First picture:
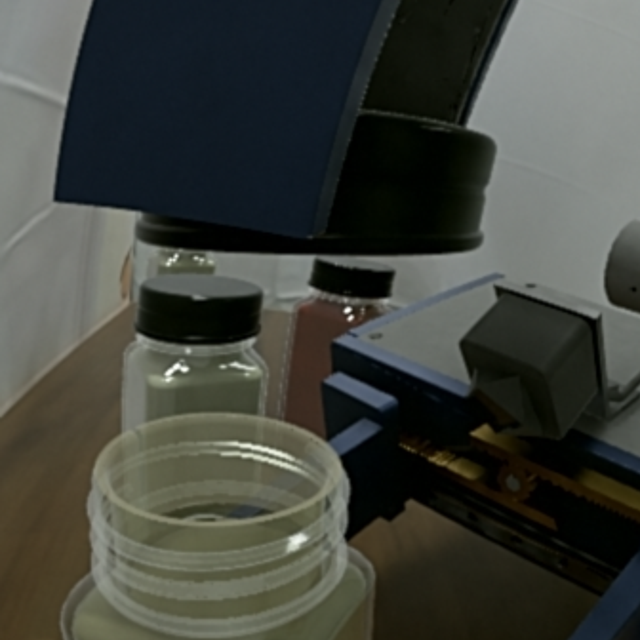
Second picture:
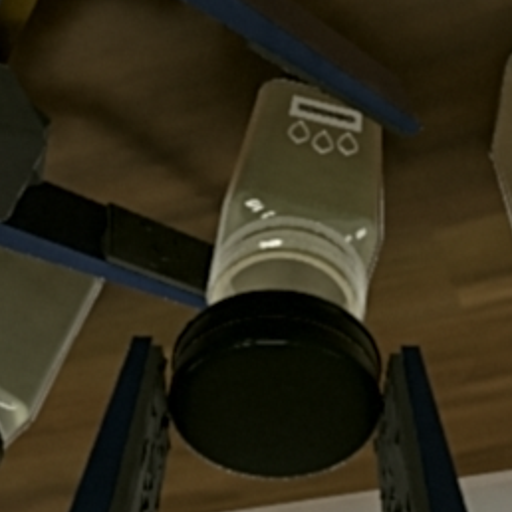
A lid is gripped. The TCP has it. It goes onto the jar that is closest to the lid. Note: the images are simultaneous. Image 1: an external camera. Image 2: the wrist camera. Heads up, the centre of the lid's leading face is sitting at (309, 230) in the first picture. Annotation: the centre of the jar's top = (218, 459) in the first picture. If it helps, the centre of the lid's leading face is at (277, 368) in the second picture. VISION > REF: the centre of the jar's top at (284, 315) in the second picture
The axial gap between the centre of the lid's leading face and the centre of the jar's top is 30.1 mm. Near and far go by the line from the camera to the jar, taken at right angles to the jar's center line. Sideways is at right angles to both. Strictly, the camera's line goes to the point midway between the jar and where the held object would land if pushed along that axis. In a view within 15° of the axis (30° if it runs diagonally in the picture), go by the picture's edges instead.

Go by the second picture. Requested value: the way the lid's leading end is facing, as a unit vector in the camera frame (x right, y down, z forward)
[0.00, -0.67, 0.74]
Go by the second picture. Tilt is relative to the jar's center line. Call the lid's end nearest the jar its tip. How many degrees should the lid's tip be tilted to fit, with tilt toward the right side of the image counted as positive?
4°
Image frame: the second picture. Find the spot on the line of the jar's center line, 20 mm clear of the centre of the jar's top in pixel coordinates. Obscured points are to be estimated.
(275, 370)
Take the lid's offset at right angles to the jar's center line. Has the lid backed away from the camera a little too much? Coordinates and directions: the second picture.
No
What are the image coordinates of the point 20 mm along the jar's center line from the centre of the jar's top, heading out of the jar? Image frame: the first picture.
(231, 303)
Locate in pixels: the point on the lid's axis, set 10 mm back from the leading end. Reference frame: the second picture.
(275, 405)
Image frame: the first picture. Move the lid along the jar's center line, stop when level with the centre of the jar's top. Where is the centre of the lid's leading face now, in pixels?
(274, 475)
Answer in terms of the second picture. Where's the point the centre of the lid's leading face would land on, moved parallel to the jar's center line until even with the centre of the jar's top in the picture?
(290, 284)
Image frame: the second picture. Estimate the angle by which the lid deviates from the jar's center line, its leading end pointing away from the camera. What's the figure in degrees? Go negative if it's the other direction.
-5
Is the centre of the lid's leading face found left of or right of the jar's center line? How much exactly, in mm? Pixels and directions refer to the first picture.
7.9 mm right
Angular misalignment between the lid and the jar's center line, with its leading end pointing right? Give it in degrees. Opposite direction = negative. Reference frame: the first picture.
6
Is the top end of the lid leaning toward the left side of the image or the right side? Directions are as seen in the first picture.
Left side
